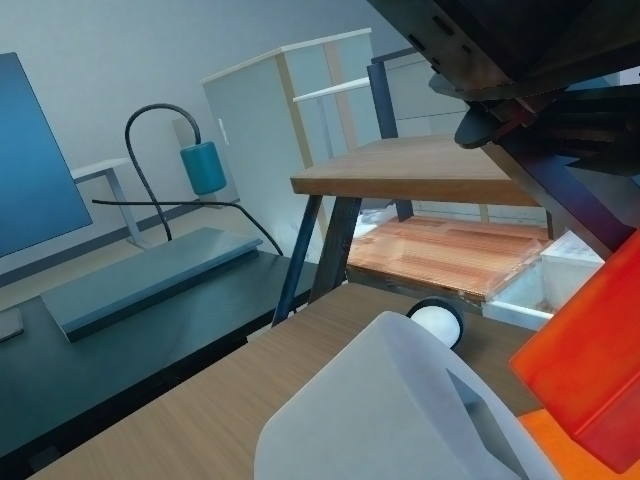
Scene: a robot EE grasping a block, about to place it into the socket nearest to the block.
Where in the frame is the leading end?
[555, 413]
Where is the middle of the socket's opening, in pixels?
[484, 420]
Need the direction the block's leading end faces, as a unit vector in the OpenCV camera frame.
[-0.62, 0.76, 0.18]
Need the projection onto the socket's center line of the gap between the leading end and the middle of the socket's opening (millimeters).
18.4
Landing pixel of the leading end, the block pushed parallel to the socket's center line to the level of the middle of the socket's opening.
[493, 462]
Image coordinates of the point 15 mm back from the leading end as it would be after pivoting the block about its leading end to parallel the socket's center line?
[610, 370]
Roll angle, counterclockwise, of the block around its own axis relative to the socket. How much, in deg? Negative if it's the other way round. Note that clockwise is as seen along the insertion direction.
-4
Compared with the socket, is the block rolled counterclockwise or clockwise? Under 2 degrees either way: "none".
clockwise
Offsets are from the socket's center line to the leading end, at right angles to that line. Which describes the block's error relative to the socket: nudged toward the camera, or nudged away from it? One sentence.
It's nudged toward the camera.
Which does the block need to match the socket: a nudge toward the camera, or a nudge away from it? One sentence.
It needs a nudge away from the camera.
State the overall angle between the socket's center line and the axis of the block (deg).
5
